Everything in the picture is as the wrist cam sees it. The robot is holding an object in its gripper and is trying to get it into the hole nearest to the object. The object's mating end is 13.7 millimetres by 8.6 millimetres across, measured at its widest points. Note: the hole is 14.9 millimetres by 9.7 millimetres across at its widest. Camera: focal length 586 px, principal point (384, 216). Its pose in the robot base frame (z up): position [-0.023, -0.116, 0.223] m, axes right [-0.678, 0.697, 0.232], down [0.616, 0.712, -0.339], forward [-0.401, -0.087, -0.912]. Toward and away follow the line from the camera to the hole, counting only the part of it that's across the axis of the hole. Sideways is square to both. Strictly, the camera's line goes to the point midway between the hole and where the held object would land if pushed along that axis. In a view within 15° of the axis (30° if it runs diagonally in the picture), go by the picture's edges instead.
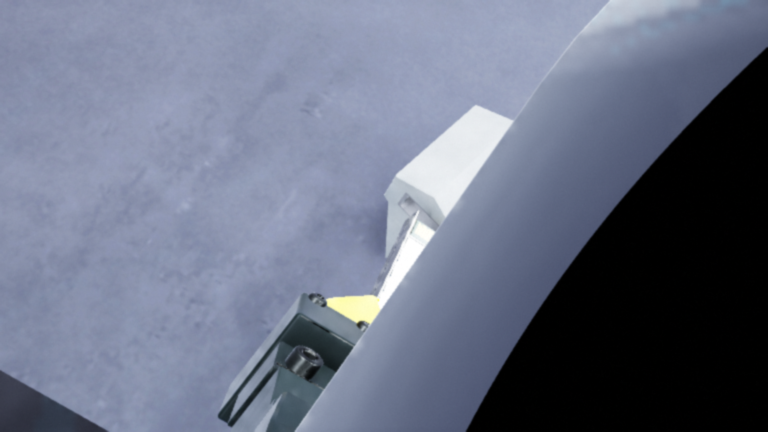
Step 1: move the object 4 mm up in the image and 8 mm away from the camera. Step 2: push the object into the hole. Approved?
Not yet. Swing the object's tail end 17.9 degrees up in the image and 10.2 degrees away from the camera, pivoting on its leading end. Twist it 7.6 degrees counterclockwise, as seen from its tail end. Then make that move, and slide it straight in.
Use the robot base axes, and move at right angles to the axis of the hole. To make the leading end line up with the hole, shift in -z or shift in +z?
-z
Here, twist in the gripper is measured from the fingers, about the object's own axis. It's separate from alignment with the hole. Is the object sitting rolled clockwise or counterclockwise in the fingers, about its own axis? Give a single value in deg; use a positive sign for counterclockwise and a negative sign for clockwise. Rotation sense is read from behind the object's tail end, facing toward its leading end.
-1.7
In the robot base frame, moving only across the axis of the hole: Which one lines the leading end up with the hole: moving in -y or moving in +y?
-y
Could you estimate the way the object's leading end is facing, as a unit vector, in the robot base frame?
[-0.94, -0.31, -0.16]
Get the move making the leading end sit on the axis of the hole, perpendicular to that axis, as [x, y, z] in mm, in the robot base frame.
[0.0, -4.7, -7.7]
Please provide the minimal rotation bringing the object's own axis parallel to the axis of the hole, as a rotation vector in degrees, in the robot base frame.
[0, 9, -18]
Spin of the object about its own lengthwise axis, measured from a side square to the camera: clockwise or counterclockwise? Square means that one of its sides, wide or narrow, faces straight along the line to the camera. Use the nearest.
Clockwise
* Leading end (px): (429, 224)
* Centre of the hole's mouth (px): (419, 216)
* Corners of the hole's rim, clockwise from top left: (407, 194), (439, 227), (430, 236), (399, 205)
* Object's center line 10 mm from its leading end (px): (418, 249)
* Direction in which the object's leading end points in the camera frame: [0.38, -0.75, 0.55]
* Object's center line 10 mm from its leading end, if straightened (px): (408, 245)
